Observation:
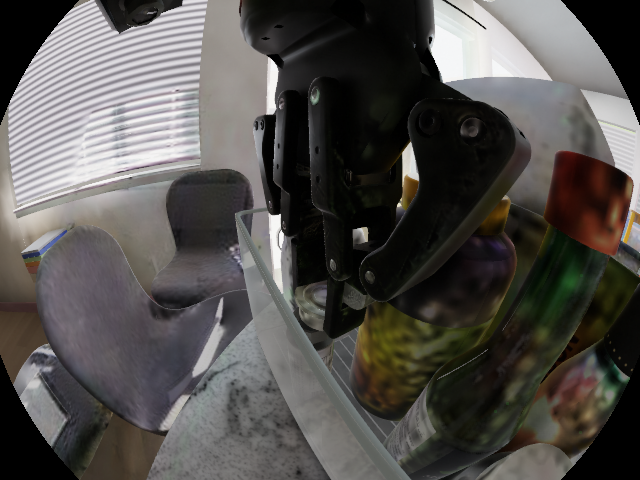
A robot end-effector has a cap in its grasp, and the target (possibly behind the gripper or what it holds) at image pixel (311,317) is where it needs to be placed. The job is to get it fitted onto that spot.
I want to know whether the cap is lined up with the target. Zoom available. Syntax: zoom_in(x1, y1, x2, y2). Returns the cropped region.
zoom_in(270, 280, 380, 390)
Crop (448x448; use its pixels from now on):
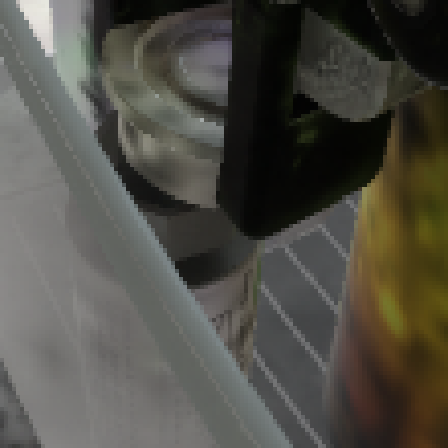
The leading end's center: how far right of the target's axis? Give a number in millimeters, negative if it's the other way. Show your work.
Leading end at (223, 140), target at (168, 153)
Gap along the axis ≈ 2.1 mm
Pushed straight on, it lands at (223, 150)
Its miss has a component of 54.6 px right
Scale that way ≈ 7.4 px/mm
Offset = 54.6 / 7.4 = 7.4 mm
So: 7.4
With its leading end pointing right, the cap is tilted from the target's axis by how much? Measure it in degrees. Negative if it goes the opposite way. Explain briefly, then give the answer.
Leading end at (223, 140)
10 mm back along its center line: (236, 81)
If it were straight, that would be at (226, 83)
The difference has a component of 9.5 px right
At about 7.78 px/mm, that's 9.5 / 7.78 = 1.2 mm
Its tail end leans asin(1.2 / 10) = 7° that way, so its leading end points left
So: -7
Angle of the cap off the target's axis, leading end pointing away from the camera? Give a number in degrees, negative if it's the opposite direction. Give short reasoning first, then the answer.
If it were straight, the cap would be seen about 47° from end-on
It's seen about 51° from end-on
Its tail end leans 51 - 47 = 4° away from the camera, so its leading end points toward the camera
So: -4
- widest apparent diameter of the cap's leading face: 213 px
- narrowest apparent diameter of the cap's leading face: 132 px
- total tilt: 8°
